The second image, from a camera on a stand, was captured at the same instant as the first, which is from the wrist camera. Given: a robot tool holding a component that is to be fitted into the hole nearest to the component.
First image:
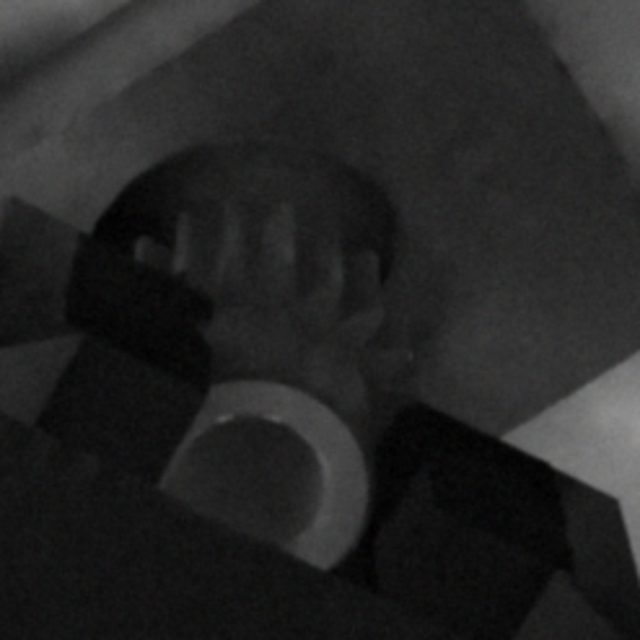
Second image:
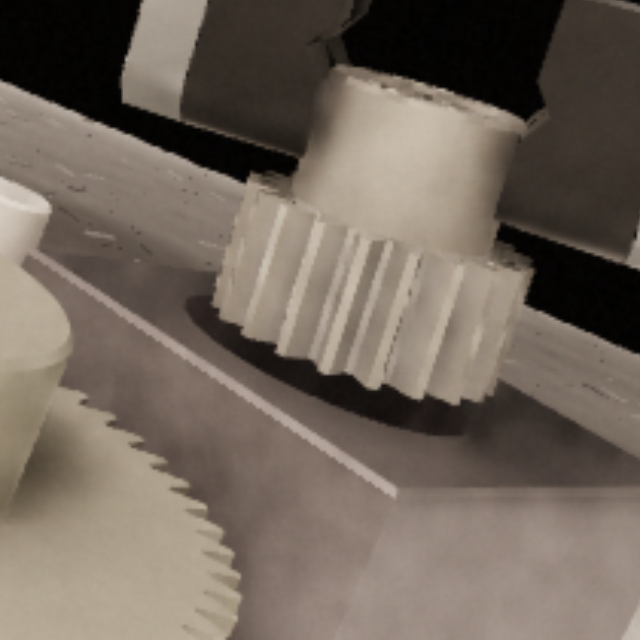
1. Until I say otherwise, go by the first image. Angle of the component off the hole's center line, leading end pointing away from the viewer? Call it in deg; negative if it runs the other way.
2

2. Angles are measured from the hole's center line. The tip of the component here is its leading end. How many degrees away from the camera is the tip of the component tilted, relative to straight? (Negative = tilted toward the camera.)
2°

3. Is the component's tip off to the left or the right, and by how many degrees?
The right, 5°

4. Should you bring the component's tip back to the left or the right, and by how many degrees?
The left, 5°

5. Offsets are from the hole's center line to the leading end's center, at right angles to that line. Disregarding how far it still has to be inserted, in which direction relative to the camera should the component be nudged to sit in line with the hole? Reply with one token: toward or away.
toward

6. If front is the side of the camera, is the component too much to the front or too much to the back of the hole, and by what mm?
Too much to the back, 2.8 mm.
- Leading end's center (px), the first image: (250, 353)
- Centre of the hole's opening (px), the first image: (248, 298)
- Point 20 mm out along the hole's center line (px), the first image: (277, 426)
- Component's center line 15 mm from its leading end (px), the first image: (249, 449)
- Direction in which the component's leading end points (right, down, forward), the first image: [0.01, -0.28, 0.96]
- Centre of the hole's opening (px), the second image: (326, 361)
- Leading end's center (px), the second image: (350, 343)
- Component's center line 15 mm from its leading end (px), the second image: (407, 162)
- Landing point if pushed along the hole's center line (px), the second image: (336, 374)
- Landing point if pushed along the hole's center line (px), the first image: (246, 336)
